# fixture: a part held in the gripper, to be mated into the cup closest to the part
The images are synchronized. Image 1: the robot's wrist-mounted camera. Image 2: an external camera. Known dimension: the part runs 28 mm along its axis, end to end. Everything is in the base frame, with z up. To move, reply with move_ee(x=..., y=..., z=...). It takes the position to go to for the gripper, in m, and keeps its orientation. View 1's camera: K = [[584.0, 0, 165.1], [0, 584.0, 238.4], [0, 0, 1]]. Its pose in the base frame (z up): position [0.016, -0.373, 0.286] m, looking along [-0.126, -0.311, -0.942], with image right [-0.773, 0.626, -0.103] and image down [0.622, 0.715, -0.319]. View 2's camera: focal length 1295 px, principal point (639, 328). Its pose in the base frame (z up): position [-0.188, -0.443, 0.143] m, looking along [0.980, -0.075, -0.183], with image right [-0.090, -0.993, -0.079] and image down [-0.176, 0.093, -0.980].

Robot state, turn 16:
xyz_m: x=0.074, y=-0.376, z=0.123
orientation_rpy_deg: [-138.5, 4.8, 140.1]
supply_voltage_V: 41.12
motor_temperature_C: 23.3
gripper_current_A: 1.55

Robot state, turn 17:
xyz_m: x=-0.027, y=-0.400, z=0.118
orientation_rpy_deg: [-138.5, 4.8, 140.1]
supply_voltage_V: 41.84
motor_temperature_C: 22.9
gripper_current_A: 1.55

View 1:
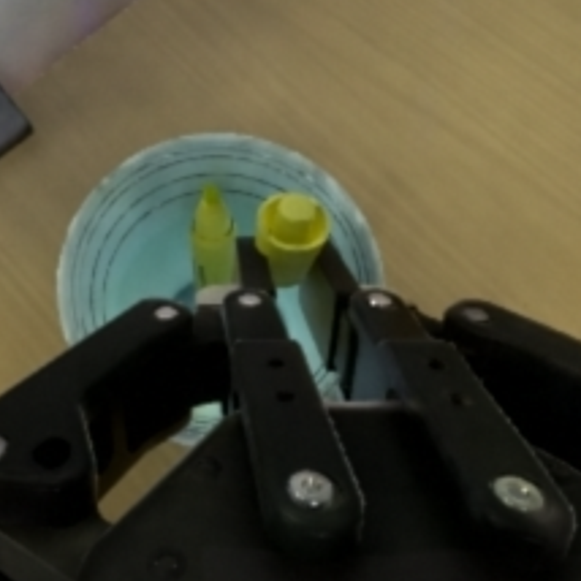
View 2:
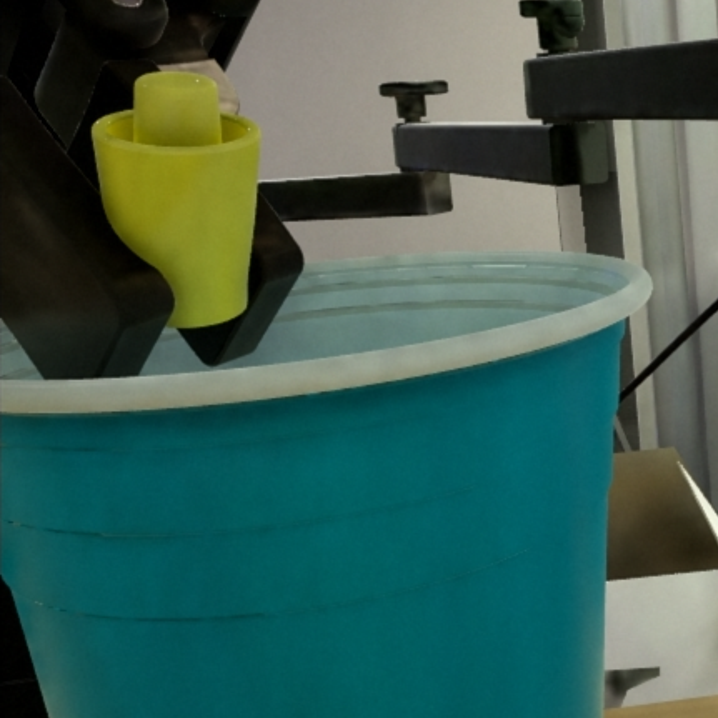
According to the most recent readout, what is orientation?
[-138.5, 4.8, 140.1]

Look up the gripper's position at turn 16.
x=0.074, y=-0.376, z=0.123

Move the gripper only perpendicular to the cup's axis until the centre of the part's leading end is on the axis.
move_ee(x=-0.011, y=-0.411, z=0.118)

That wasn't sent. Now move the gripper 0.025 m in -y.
move_ee(x=-0.027, y=-0.425, z=0.118)
